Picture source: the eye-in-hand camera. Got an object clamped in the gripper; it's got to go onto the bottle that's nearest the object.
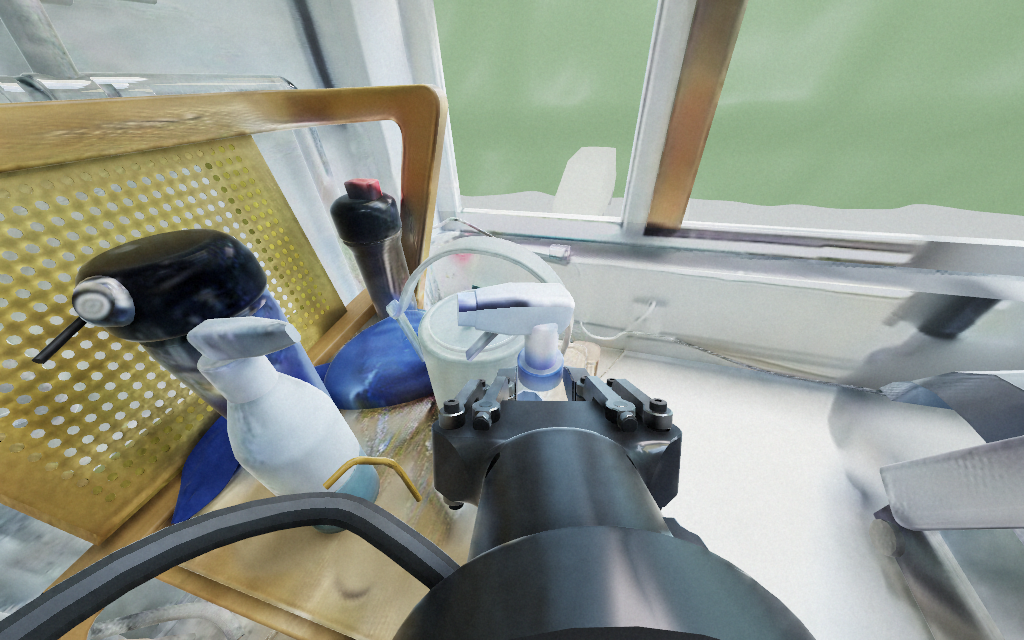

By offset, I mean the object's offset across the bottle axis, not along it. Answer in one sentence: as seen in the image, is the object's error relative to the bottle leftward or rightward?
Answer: Its error is rightward.

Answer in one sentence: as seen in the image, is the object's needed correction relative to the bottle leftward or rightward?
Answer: Its needed correction is leftward.

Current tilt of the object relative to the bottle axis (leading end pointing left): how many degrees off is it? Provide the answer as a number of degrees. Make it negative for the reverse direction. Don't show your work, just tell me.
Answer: +1

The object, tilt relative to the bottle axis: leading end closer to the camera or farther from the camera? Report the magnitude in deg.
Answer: farther, 1°
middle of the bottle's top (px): (527, 402)
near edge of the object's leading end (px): (540, 391)
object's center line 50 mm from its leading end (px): (541, 319)
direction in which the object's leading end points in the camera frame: [0.03, 0.78, 0.63]
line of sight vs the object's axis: 41°
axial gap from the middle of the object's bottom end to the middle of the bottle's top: 32.1 mm
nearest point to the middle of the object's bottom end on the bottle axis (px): (526, 375)
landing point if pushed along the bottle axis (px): (539, 401)
